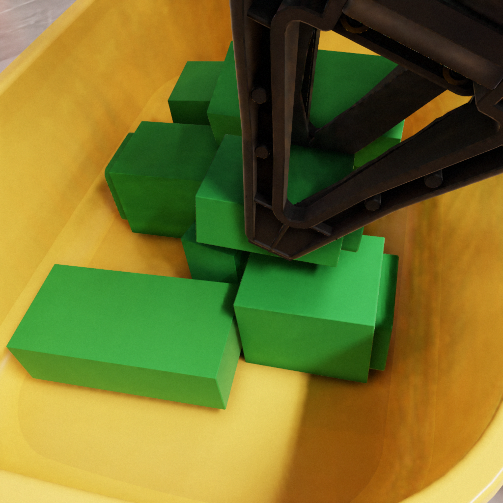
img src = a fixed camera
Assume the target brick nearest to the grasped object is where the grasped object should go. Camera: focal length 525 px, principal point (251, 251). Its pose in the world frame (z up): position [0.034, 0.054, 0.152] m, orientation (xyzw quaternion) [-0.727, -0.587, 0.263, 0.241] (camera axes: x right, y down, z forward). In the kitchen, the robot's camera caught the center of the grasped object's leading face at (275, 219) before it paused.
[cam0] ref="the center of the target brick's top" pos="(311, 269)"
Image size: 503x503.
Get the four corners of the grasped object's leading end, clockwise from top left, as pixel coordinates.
(224, 177), (345, 198), (336, 268), (195, 242)

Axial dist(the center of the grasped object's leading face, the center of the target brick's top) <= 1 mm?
no

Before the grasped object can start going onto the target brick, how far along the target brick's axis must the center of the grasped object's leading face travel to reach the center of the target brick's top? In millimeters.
9 mm

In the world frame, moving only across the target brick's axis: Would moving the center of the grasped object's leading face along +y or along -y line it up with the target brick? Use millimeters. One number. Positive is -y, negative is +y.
-7

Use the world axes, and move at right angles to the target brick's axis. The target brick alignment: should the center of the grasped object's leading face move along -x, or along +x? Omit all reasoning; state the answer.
+x

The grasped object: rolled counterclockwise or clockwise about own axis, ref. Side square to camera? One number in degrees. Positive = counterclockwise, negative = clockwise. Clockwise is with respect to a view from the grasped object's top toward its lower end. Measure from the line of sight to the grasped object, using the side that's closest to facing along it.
-6.0

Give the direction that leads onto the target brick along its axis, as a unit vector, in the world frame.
[0.00, 0.00, -1.00]

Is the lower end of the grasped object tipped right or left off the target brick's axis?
left

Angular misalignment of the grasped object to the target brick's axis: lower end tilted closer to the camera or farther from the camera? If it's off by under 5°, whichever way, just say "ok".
closer

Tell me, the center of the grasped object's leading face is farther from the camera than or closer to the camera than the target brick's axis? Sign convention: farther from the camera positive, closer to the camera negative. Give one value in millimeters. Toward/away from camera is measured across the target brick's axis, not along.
12

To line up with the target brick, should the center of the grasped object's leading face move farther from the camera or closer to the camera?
closer

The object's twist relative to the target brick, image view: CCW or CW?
CCW

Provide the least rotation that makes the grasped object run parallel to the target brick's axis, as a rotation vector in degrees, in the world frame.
[10, 4, 0]

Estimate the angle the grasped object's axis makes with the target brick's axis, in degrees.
10.6
